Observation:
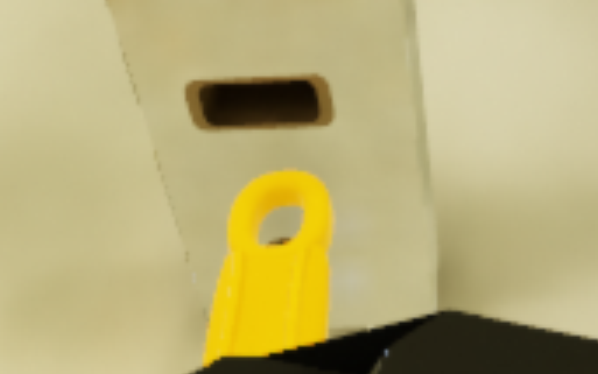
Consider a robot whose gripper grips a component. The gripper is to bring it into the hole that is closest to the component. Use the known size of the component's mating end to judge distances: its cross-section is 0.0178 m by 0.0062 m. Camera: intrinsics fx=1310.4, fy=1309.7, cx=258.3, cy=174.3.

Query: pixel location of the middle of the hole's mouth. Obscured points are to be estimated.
x=259, y=103
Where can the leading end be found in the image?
x=286, y=179
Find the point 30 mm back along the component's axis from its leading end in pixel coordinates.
x=270, y=303
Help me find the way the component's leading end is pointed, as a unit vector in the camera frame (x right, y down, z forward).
[0.10, -0.66, 0.75]
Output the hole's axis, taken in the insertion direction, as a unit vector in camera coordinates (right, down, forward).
[0.10, -0.74, 0.67]
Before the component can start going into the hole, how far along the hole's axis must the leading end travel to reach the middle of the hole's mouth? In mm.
22 mm
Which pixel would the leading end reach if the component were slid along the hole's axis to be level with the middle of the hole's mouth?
x=296, y=92
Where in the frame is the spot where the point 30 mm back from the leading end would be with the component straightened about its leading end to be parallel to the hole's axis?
x=270, y=316
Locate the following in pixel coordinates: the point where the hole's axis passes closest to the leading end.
x=246, y=190
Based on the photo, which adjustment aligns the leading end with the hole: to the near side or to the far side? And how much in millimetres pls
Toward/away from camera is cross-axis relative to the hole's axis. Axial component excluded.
far side, 4 mm
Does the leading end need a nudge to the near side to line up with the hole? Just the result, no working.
no
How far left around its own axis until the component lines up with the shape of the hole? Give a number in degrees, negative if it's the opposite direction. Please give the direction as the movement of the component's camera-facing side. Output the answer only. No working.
-4
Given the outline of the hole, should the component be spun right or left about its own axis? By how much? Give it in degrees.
right, 4°
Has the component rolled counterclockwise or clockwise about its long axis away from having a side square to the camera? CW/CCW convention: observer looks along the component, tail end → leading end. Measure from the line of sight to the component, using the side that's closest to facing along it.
counterclockwise
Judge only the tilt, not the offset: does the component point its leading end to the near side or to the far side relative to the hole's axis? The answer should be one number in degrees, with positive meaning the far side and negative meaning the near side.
7
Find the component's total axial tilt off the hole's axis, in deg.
7°
